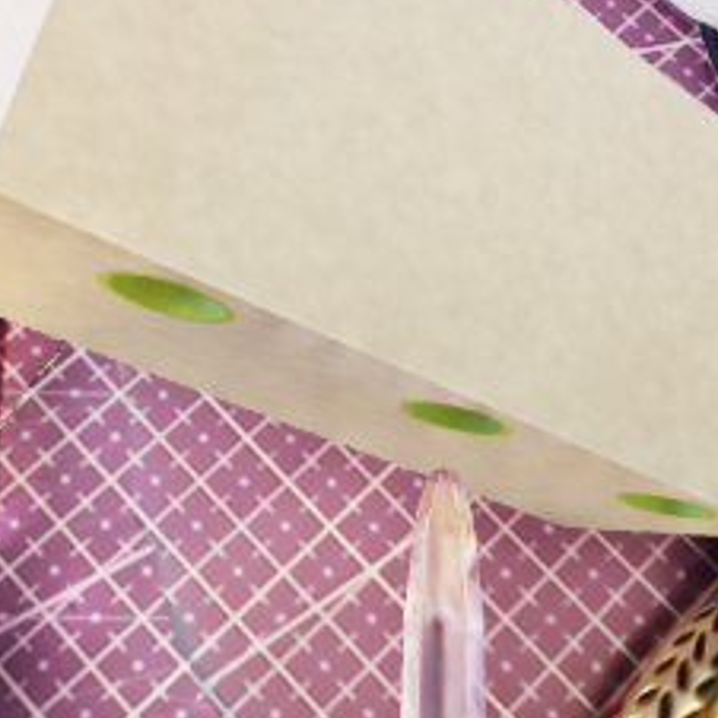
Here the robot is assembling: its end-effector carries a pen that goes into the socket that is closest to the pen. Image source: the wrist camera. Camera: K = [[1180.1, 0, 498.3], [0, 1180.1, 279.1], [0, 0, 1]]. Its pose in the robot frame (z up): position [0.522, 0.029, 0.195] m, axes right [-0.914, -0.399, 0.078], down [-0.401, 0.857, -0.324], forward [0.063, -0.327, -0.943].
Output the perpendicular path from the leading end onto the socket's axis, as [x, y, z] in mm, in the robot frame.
[0.0, 0.0, 0.0]

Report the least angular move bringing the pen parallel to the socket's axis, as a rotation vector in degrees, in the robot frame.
[-21, -4, -12]

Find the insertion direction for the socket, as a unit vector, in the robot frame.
[0.20, -0.98, 0.00]

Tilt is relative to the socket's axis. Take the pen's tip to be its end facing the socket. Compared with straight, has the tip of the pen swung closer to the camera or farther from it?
farther

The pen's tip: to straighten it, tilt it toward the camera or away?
Toward, by 22°.

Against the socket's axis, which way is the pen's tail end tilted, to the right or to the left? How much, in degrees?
11° right

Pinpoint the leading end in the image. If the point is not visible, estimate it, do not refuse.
(444, 468)

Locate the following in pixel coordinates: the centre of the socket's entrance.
(456, 419)

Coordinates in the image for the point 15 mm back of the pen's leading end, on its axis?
(444, 591)

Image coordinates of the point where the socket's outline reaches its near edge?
(459, 408)

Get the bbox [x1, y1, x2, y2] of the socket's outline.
[408, 403, 505, 434]

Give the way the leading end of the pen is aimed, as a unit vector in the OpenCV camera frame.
[-0.03, -0.76, 0.65]

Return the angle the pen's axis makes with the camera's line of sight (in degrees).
59

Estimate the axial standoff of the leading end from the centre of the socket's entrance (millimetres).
5.9

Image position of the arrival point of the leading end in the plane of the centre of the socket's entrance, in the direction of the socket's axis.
(456, 418)

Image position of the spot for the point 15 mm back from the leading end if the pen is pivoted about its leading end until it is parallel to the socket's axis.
(413, 601)

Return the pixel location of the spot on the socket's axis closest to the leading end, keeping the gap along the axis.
(444, 468)
